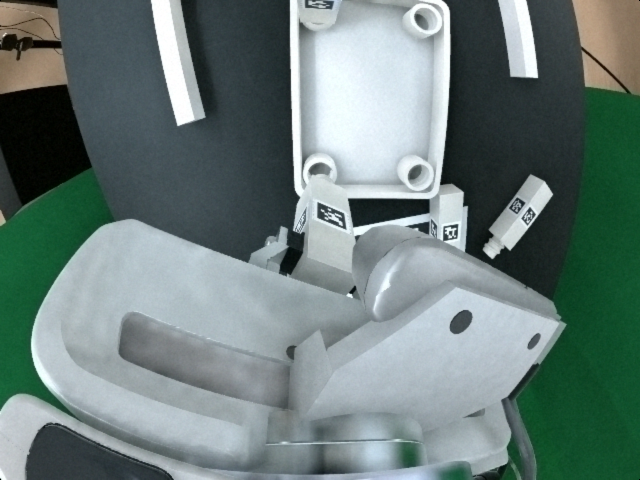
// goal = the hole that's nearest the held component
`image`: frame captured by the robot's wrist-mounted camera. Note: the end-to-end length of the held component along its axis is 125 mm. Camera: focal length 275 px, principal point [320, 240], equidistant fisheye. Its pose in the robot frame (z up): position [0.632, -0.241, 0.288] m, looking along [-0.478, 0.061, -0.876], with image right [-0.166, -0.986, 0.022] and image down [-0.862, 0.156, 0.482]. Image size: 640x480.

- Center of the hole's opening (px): [320, 174]
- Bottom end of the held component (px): [321, 183]
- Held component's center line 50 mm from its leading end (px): [321, 212]
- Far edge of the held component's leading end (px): [322, 193]
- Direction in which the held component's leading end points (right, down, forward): [0.00, -0.59, 0.81]
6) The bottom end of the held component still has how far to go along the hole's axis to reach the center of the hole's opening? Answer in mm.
Unclear from this far: about 4 to 32 mm. A closer look would help.
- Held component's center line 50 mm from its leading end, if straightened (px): [322, 204]
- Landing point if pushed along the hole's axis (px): [320, 177]
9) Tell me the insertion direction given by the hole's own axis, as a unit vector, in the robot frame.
[0.00, 0.00, -1.00]
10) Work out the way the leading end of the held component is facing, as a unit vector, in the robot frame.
[0.12, -0.04, -0.99]
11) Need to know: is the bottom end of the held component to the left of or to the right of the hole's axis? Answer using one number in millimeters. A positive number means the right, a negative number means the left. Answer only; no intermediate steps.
0
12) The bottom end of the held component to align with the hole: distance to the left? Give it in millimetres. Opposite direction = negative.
0
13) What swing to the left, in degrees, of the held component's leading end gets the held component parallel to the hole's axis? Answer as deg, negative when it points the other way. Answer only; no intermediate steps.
2
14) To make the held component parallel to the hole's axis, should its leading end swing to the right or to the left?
Left
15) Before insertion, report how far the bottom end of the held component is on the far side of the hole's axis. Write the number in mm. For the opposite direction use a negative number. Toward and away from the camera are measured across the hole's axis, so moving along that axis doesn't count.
3
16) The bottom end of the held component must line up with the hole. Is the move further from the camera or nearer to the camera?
Nearer
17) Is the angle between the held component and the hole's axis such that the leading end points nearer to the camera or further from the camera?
Nearer
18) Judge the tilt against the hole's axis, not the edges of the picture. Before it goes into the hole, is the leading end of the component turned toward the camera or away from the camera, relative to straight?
toward
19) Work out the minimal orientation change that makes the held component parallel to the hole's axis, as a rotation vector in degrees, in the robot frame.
[2, 7, 0]
